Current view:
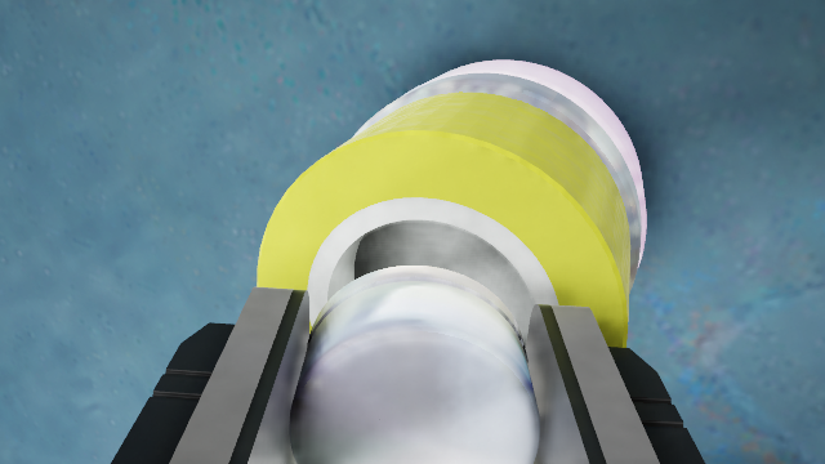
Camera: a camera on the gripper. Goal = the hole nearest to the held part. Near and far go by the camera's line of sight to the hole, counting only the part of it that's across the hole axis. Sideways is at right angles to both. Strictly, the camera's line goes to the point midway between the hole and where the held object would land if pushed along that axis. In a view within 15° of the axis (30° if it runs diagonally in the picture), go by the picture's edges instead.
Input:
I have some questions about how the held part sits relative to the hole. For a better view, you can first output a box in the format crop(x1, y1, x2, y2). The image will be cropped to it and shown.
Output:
crop(130, 44, 550, 464)
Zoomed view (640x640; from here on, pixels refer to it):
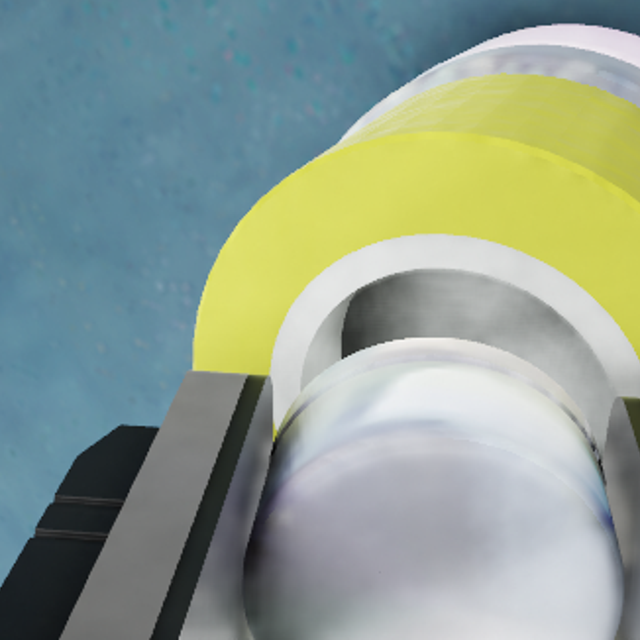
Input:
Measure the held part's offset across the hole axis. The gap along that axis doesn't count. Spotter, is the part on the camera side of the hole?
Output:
No
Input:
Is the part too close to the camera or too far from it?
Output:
Too far
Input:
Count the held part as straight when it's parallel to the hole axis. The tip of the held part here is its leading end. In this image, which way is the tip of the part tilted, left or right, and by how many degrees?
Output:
Left, 14 degrees
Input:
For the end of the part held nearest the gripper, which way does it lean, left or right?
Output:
right
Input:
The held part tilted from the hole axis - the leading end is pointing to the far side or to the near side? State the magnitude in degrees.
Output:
Far side, 7 degrees
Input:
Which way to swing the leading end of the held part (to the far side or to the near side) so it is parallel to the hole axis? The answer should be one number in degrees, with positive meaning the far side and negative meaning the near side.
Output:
-7
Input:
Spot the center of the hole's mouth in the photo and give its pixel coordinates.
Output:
(454, 419)
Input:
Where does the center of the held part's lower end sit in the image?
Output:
(435, 476)
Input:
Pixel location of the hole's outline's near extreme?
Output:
(527, 287)
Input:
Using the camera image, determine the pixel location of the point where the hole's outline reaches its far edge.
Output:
(389, 535)
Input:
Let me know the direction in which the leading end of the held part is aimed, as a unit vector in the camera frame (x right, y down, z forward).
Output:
[0.02, -0.36, 0.93]
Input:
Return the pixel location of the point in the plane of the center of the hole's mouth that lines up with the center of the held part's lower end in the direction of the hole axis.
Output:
(451, 446)
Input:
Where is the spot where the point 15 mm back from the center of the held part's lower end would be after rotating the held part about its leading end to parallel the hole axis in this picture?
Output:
(384, 569)
